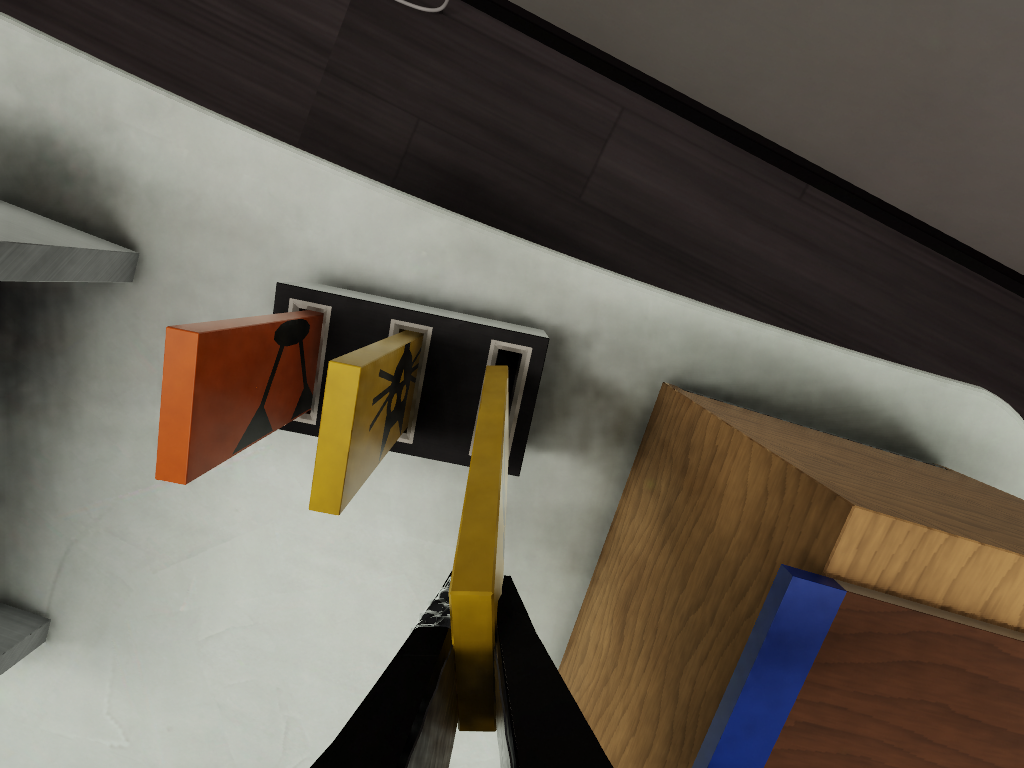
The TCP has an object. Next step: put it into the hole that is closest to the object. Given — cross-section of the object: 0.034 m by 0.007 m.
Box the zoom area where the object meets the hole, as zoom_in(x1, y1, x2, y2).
zoom_in(200, 198, 770, 768)
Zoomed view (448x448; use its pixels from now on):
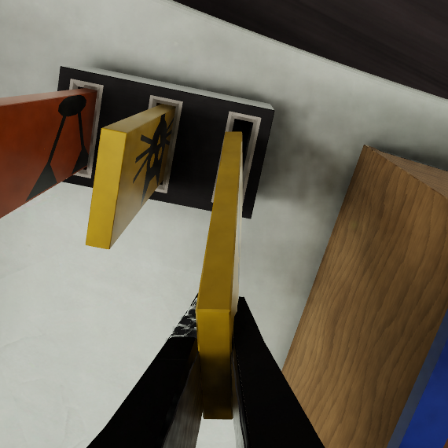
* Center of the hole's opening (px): [235, 160]
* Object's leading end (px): [234, 168]
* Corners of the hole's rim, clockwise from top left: [232, 116], [256, 121], [239, 203], [215, 199]
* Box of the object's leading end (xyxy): [225, 131, 242, 203]
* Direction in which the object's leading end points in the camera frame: [0.02, -0.41, 0.91]
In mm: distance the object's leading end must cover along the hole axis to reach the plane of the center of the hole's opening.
Can't tell exactly when looking along the axis: probably 0 to 11 mm. A side view would help.
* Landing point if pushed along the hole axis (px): [234, 165]
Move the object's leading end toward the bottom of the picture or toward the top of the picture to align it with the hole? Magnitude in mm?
1.9 mm up
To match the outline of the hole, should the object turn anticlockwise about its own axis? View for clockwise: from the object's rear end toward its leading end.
No
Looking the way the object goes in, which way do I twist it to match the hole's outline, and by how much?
Clockwise, 11°
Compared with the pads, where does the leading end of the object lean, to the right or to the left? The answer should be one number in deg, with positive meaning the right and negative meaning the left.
0
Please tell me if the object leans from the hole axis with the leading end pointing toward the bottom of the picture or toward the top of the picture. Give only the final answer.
Up
